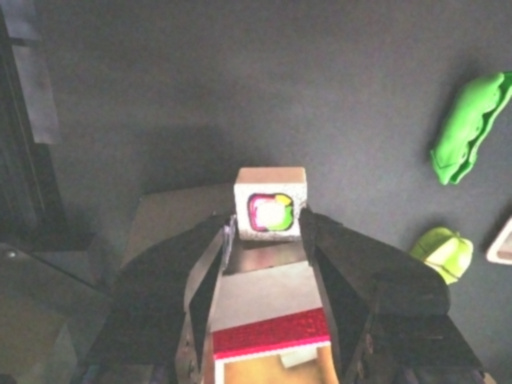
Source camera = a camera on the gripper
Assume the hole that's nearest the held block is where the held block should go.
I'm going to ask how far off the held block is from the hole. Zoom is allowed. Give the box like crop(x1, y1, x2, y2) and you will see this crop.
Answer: crop(200, 150, 330, 280)
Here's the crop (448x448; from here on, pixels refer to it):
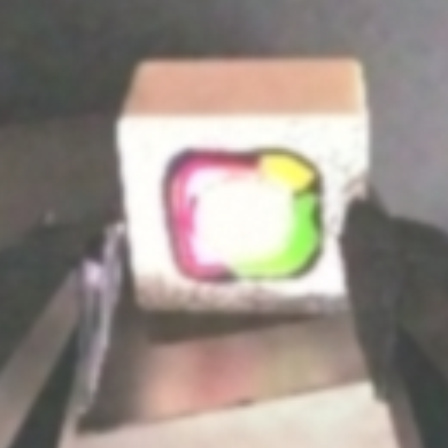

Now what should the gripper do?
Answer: Twist the held block 17 degrees anticlockwise, as seen from its back end. Then guide it straight in.

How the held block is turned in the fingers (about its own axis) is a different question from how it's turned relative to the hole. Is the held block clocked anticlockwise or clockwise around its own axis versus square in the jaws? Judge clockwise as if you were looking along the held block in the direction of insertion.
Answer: Clockwise

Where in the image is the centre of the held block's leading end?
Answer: (250, 275)

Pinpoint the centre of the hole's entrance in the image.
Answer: (249, 284)

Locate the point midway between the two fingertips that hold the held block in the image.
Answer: (227, 221)

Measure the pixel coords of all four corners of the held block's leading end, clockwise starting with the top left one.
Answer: (153, 239), (354, 242), (361, 316), (137, 310)

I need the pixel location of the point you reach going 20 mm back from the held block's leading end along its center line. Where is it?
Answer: (248, 176)

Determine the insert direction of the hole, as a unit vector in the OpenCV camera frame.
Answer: [0.06, 0.87, 0.50]

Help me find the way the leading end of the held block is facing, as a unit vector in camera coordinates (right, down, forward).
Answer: [0.05, 0.87, 0.49]

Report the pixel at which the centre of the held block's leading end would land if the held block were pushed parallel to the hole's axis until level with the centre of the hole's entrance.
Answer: (250, 283)
